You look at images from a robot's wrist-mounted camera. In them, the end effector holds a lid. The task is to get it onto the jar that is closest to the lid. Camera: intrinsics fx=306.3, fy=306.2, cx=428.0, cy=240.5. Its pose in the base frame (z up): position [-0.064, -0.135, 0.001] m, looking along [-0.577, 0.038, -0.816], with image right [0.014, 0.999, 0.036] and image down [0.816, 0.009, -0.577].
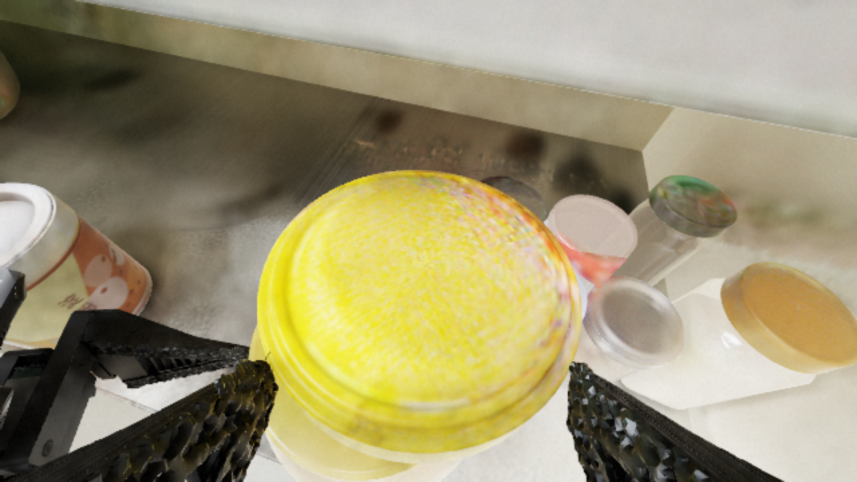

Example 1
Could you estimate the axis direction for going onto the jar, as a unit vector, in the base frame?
[0.00, 0.00, -1.00]
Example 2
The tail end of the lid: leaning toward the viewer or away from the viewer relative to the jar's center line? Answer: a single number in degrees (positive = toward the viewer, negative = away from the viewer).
-4
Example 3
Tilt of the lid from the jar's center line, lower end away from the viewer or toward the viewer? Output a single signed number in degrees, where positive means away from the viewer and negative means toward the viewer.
-4
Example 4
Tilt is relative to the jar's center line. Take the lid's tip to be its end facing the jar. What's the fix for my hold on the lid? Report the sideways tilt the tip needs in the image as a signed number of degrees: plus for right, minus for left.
3°
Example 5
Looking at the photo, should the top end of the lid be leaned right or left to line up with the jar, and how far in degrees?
Left, 3°
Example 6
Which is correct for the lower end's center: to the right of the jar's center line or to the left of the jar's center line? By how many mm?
25.6 mm right
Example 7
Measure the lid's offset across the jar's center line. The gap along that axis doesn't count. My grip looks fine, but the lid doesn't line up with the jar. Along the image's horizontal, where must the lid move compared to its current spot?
To the left of it.
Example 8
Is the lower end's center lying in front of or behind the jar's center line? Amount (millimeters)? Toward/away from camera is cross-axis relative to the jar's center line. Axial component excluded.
4.8 mm behind
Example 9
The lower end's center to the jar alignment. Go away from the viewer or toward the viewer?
Toward
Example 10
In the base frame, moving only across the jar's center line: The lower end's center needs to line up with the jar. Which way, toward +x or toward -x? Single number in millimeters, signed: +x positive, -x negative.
9.4
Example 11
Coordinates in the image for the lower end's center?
(422, 290)
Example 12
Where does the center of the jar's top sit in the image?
(368, 331)
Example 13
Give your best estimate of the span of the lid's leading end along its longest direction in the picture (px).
294
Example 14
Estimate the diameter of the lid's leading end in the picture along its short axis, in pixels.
266
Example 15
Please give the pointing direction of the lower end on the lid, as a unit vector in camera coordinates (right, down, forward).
[-0.07, 0.64, 0.77]
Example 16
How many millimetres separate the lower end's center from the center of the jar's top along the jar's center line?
22.5 mm
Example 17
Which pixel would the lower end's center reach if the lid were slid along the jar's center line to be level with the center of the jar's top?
(421, 311)
